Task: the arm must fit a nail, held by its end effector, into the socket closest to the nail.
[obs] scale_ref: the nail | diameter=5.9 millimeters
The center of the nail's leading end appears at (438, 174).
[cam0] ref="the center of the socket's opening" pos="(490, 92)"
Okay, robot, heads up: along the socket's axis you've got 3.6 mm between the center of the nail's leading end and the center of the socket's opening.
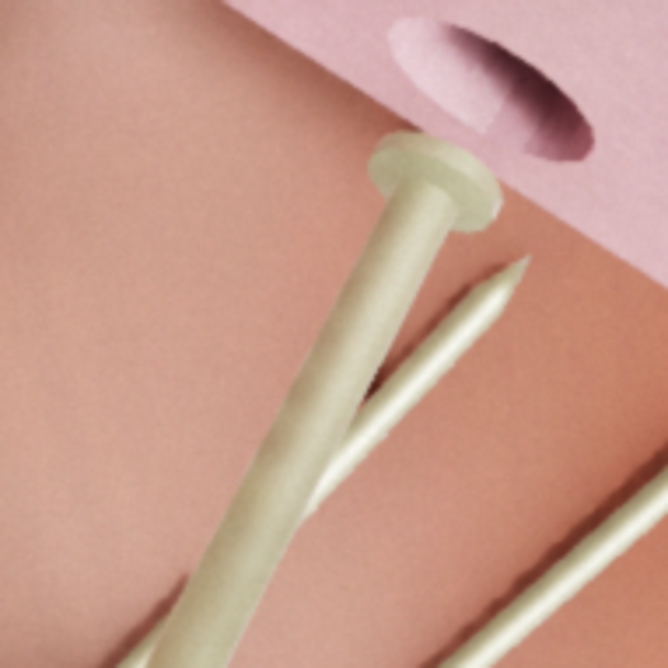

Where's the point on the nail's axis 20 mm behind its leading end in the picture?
(233, 572)
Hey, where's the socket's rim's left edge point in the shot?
(388, 28)
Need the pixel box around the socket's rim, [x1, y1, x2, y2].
[387, 16, 595, 162]
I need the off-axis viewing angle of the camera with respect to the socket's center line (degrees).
70°
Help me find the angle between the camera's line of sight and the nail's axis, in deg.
63°
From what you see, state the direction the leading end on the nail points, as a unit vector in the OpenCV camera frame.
[0.46, -0.87, 0.20]
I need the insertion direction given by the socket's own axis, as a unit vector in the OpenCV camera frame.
[0.53, -0.85, 0.02]
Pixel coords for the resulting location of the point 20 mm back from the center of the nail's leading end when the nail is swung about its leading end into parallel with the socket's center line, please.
(194, 564)
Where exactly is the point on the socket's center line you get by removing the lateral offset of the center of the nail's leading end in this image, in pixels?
(445, 162)
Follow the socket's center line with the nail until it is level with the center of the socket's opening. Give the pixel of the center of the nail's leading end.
(481, 105)
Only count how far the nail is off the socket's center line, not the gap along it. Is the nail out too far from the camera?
Yes
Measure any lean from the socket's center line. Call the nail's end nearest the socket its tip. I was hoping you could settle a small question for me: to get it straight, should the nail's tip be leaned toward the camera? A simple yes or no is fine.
Yes
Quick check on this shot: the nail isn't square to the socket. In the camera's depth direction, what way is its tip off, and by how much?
Away from the camera, 10°
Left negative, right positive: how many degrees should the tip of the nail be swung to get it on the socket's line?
4°
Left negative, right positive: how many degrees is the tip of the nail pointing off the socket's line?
-4°
